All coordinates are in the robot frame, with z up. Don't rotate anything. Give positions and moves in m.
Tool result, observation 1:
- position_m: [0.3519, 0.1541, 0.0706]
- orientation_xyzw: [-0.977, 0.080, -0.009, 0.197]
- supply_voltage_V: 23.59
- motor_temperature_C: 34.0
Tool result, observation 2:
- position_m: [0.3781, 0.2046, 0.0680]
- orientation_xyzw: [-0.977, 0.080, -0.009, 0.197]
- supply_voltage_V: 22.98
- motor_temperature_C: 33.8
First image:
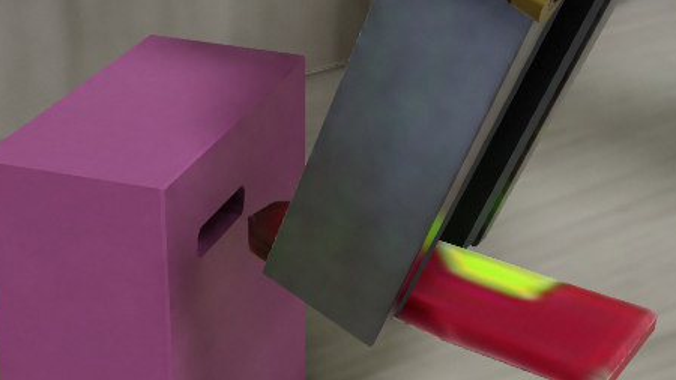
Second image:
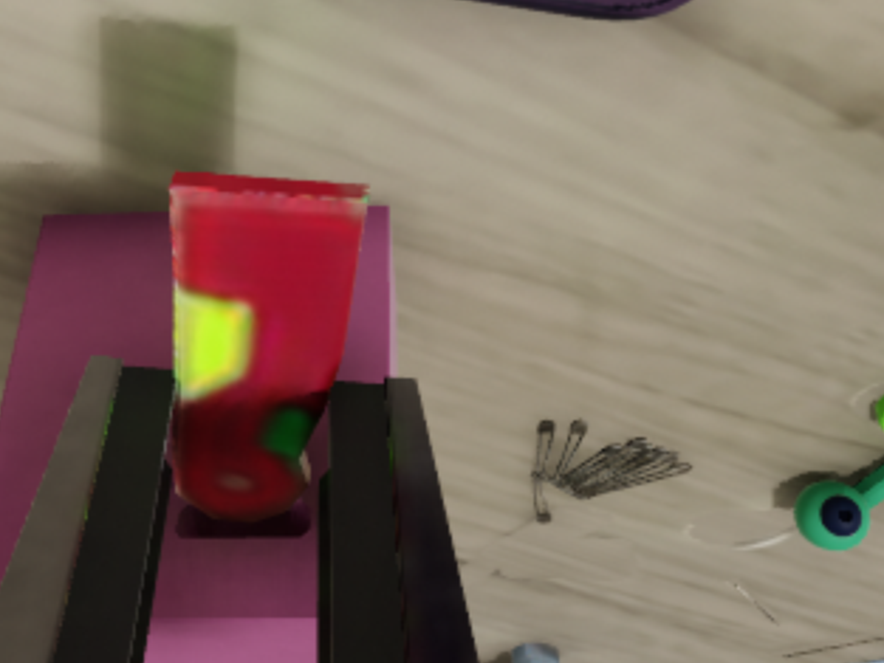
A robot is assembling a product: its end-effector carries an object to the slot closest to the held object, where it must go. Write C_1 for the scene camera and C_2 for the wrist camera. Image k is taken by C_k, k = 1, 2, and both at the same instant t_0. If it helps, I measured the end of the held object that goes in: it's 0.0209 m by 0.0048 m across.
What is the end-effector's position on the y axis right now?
0.2046

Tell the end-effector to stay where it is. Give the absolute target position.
[0.3781, 0.2046, 0.0680]
